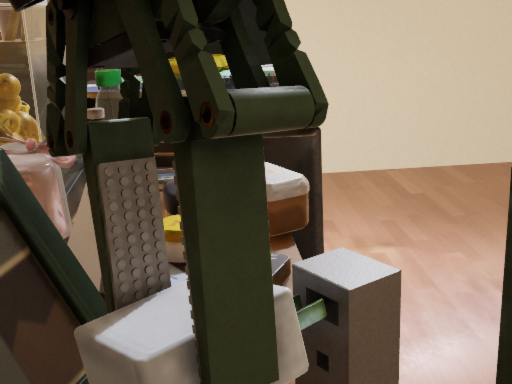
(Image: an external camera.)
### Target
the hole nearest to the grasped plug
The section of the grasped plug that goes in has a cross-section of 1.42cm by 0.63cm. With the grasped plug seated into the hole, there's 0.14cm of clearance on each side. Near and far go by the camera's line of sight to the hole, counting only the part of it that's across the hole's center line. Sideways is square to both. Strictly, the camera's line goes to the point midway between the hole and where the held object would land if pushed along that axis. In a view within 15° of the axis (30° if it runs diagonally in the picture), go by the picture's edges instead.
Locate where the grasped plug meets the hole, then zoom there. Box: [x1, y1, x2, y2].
[240, 240, 360, 360]
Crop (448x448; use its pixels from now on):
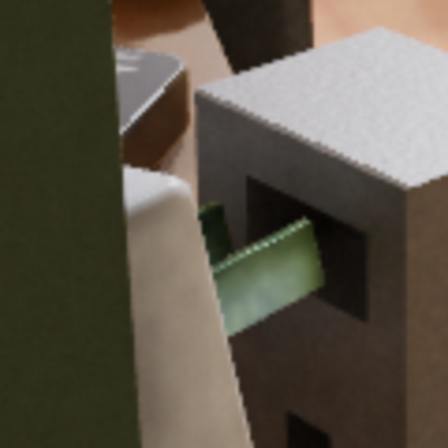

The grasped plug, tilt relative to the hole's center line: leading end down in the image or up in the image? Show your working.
Leading end at (269, 241)
10 mm back along its center line: (188, 283)
If it were straight, that would be at (185, 273)
The difference has a component of 10.2 px down in the image
At about 11.22 px/mm, that's 10.2 / 11.22 = 0.9 mm
Its back end leans asin(0.9 / 10) = 5° that way, so its leading end points up in the image
Answer: up

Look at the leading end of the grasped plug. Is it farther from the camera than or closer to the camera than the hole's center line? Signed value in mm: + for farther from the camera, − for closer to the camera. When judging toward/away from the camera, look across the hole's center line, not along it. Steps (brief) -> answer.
Leading end at (269, 241), hole at (305, 247)
Gap along the axis ≈ 4.3 mm
Pushed straight in, it lands at (303, 227)
Its miss has a component of 5.8 px closer to the camera
Scale that way ≈ 6.27 px/mm
Offset = 5.8 / 6.27 = 0.9 mm
Answer: -0.9

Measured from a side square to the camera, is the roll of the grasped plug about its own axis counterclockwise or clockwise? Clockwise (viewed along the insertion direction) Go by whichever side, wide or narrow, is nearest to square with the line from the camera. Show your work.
Across its leading end, its midline runs from (261, 209) to (276, 272)
Square to the camera, that would run from (253, 210) to (285, 271)
So it's rolled about 25° clockwise
Answer: clockwise

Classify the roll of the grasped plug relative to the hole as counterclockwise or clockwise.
counterclockwise

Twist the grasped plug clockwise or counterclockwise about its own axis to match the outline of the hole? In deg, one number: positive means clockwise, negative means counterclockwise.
12

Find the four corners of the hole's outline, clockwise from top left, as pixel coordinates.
(246, 174), (367, 234), (367, 324), (247, 260)

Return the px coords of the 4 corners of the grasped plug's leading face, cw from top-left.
(213, 199), (312, 220), (327, 284), (228, 260)

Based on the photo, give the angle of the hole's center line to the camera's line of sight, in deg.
54

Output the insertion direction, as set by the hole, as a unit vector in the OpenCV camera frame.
[0.81, -0.19, 0.55]

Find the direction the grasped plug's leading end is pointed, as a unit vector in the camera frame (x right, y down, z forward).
[0.78, -0.28, 0.55]
